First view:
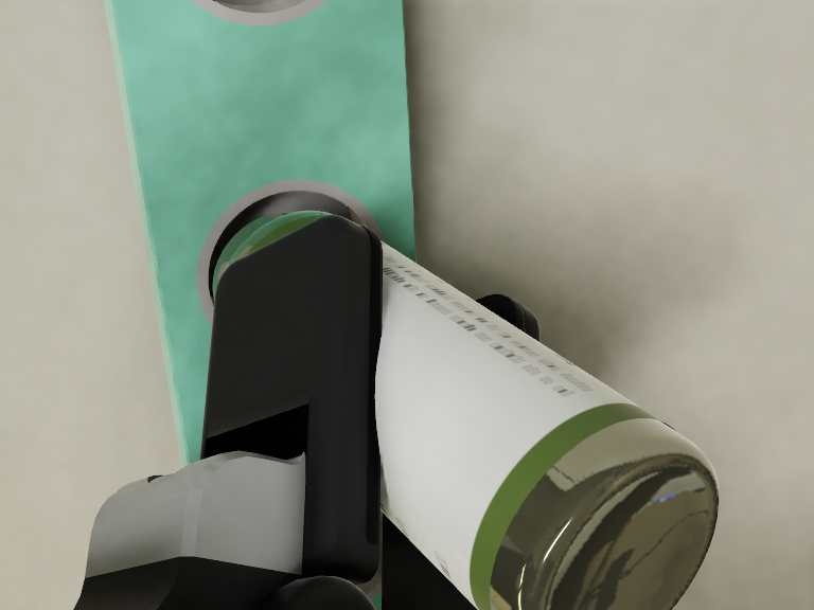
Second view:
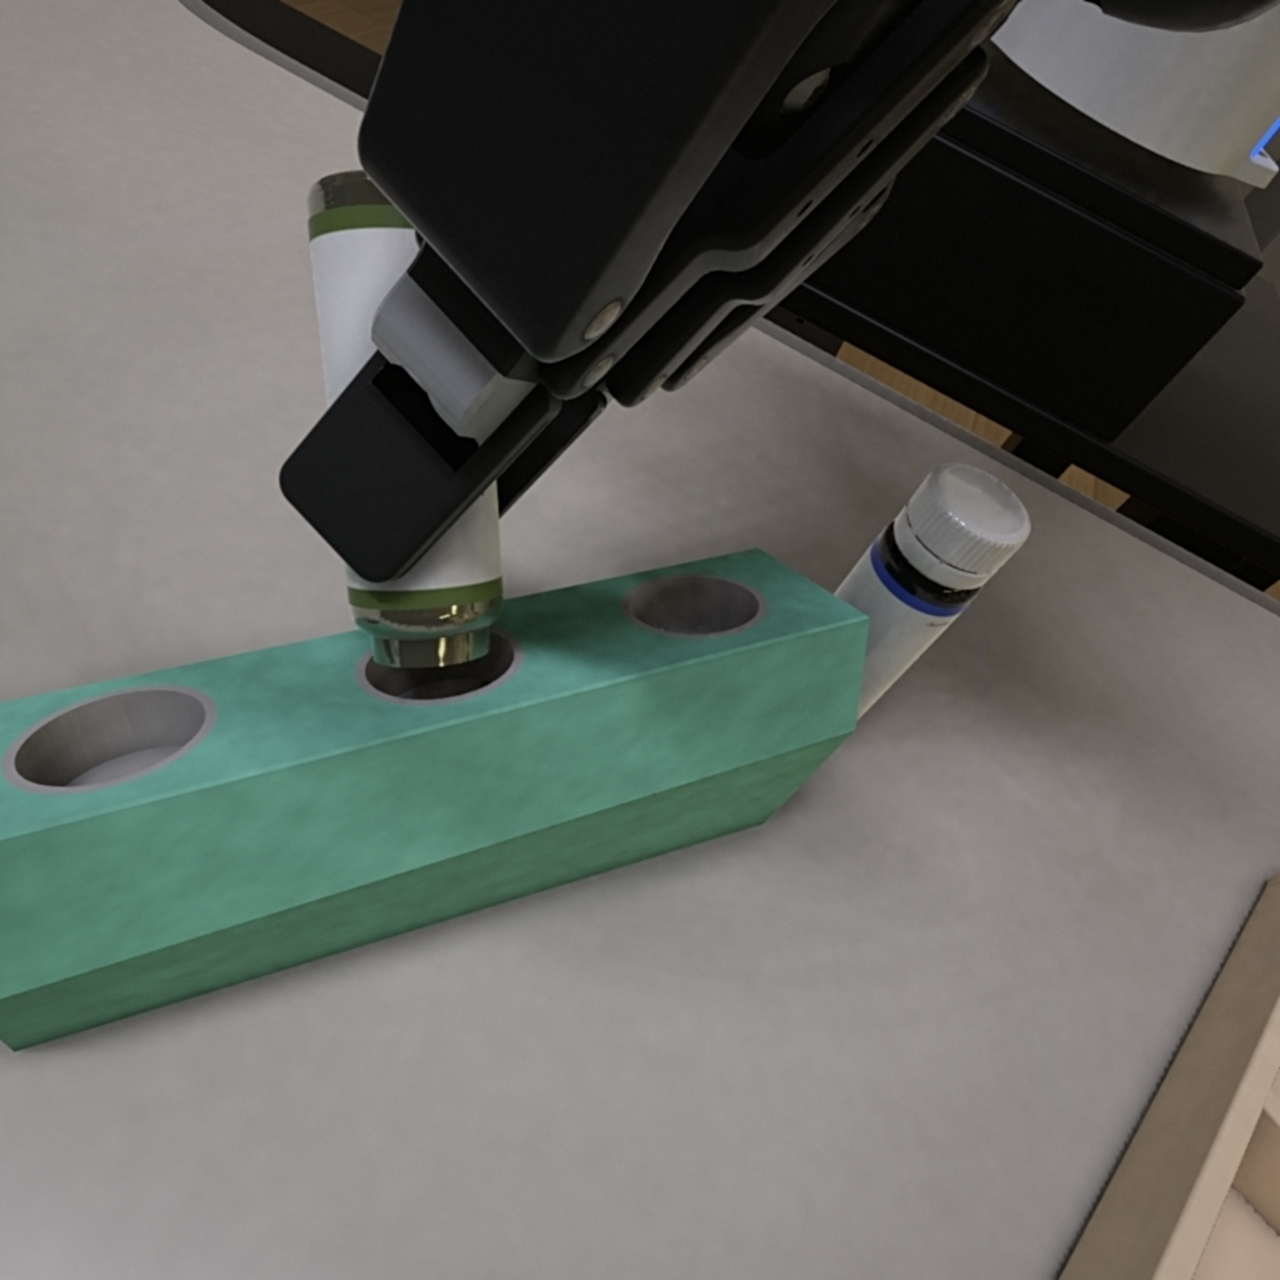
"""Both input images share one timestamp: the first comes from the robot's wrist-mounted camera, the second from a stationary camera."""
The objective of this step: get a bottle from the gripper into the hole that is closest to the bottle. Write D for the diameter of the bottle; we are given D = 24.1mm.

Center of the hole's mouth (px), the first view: [295, 274]
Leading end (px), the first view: [274, 275]
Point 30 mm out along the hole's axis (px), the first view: [352, 359]
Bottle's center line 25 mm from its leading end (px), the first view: [369, 352]
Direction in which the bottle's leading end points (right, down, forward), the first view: [-0.55, -0.39, 0.74]
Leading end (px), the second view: [432, 653]
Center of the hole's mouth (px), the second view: [440, 660]
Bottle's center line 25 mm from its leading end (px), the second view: [418, 497]
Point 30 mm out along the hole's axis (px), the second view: [415, 489]
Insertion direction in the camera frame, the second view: [0.01, 0.88, 0.47]
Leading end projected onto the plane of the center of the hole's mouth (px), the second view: [435, 672]
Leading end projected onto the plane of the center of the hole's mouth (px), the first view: [269, 267]

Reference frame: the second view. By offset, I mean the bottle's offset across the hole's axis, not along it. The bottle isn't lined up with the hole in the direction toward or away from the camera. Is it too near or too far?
Too near

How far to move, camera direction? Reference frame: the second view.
3.9 mm away from the camera.

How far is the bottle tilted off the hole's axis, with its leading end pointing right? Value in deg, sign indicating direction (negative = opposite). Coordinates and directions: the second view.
-3.3

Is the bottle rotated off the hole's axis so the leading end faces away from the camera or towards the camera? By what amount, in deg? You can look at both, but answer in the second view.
15.3 degrees towards

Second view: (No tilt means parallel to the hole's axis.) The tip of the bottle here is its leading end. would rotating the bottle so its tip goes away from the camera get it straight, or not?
yes

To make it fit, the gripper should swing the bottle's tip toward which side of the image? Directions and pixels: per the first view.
Right
